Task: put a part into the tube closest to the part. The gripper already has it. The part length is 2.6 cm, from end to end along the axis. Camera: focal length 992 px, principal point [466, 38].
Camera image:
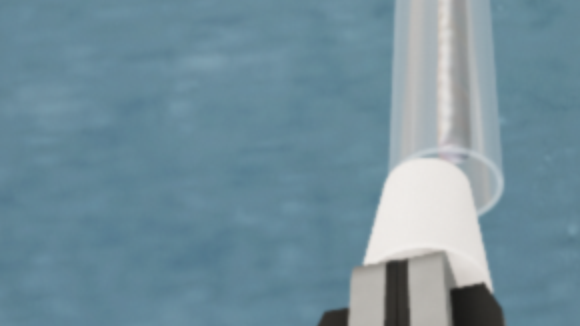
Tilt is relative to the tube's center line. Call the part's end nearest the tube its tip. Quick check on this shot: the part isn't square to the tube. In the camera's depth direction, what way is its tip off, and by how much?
Away from the camera, 10.2°
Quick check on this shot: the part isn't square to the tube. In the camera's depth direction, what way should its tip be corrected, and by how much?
Toward the camera, 10.2°
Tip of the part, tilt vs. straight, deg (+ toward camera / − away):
-10.2°
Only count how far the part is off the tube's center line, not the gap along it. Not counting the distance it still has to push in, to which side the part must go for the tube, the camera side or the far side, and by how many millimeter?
To the far side, 4.5 mm.
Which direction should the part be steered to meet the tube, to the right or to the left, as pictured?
It should be steered to the right.
